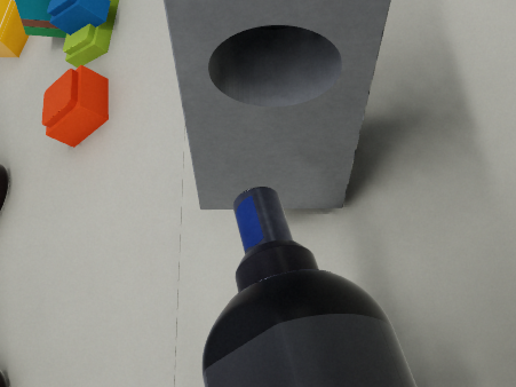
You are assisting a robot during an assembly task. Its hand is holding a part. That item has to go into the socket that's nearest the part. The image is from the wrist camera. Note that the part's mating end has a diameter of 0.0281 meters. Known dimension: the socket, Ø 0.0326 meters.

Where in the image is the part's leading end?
(255, 200)
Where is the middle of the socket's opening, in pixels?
(274, 69)
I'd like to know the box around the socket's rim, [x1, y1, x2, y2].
[208, 25, 341, 106]
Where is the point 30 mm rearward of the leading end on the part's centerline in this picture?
(292, 329)
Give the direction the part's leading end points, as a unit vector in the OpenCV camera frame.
[-0.20, -0.71, 0.67]
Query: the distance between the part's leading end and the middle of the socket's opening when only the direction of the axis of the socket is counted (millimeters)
35 mm
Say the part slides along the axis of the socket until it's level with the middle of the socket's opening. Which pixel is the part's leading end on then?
(253, 72)
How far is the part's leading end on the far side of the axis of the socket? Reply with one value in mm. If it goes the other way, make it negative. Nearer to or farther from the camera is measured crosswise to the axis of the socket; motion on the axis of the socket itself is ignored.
1
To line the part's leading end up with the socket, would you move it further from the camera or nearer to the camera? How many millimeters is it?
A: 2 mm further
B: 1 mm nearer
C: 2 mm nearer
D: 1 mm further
B
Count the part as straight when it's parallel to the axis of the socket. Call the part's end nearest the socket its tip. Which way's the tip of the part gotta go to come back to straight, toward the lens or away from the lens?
Toward
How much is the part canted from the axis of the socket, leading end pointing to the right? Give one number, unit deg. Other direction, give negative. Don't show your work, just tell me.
-13
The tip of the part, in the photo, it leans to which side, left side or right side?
left
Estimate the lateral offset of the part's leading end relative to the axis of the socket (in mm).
5 mm
